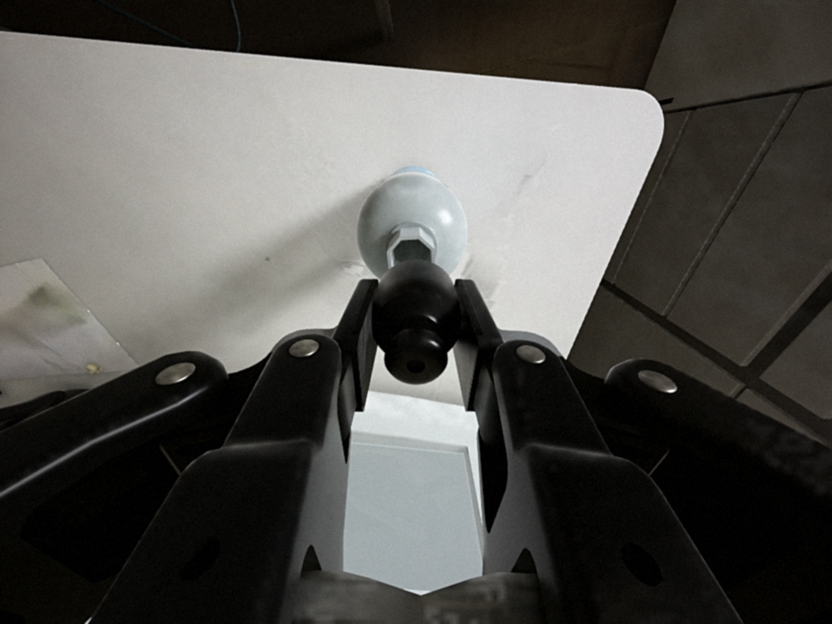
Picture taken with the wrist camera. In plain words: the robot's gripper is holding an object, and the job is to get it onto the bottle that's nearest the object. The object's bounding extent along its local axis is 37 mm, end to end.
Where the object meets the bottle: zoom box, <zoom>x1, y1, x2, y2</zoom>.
<zoom>260, 190, 500, 430</zoom>
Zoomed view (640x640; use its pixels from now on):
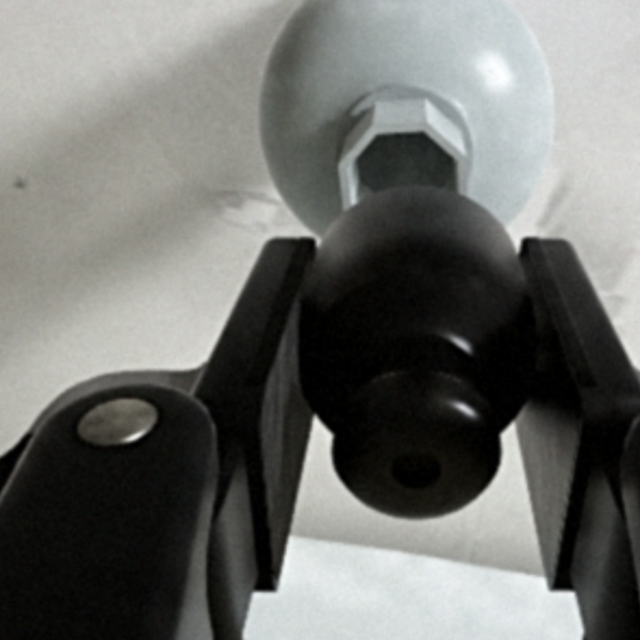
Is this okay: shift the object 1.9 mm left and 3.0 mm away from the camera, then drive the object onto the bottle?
Not yet. That move goes the wrong way. Shift the object 1.9 mm left and 3.0 mm toward the camera. Then push it straight on.
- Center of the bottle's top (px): (404, 186)
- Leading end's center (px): (416, 281)
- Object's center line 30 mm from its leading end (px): (416, 423)
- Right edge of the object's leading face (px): (520, 282)
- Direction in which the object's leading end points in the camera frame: [0.00, -0.51, 0.86]
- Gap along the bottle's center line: 28.8 mm
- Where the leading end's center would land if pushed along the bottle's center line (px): (415, 204)
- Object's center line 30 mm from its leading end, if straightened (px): (418, 422)
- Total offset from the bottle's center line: 3.6 mm
